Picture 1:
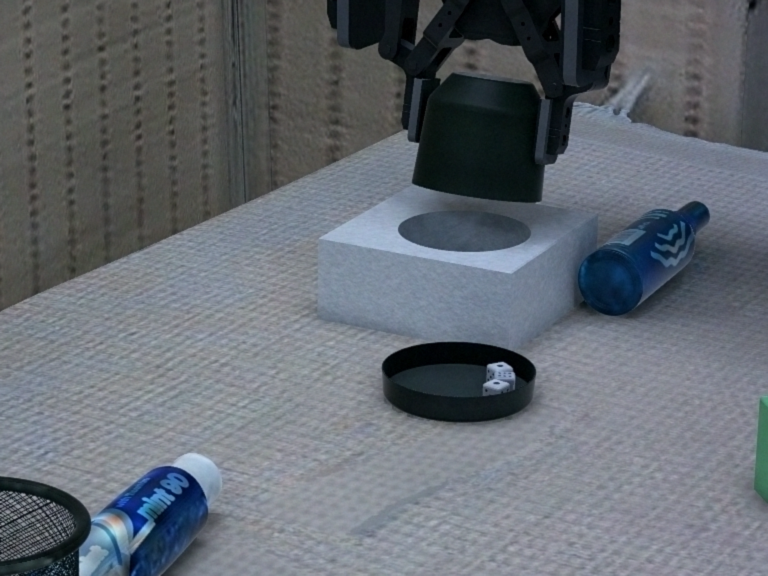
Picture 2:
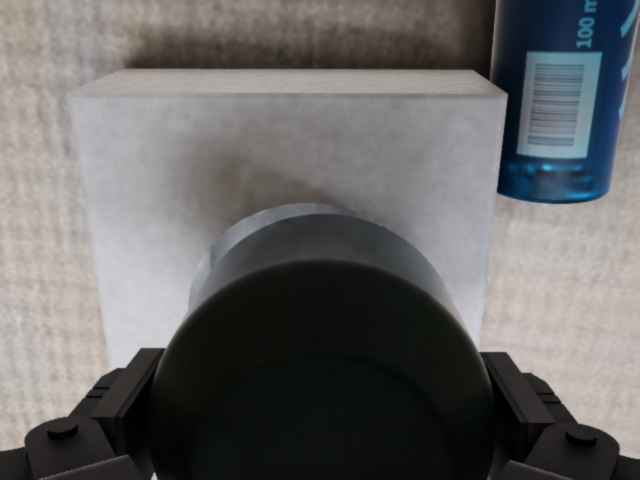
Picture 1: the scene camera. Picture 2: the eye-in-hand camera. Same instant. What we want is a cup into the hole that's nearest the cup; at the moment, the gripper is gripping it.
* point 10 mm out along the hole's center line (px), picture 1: [465, 214]
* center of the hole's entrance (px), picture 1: [464, 230]
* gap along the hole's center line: 24 mm
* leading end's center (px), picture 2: [323, 348]
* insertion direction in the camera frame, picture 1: [-0.02, 0.94, 0.33]
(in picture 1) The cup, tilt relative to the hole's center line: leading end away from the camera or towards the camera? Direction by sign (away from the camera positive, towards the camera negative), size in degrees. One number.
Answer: -11
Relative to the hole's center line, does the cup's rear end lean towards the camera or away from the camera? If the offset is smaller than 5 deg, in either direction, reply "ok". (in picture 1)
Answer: away
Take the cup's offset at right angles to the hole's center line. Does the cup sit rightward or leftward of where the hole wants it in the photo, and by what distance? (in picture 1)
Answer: Rightward, 6 mm
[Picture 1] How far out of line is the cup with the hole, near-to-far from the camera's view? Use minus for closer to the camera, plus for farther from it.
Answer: +2 mm
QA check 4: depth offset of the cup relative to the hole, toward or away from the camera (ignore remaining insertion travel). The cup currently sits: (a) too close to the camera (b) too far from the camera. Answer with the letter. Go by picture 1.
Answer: b
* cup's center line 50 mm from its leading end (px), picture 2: [321, 434]
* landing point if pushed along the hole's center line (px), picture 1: [475, 230]
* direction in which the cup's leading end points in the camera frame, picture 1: [-0.14, 0.98, 0.14]
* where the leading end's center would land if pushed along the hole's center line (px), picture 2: [325, 307]
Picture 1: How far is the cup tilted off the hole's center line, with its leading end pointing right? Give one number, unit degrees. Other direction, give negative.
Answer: -6
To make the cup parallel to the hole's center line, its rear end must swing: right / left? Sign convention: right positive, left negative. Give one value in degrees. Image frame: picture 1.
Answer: -6
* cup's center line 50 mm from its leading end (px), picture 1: [488, 105]
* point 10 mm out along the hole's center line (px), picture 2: [307, 334]
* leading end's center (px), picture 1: [476, 191]
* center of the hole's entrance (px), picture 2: [309, 318]
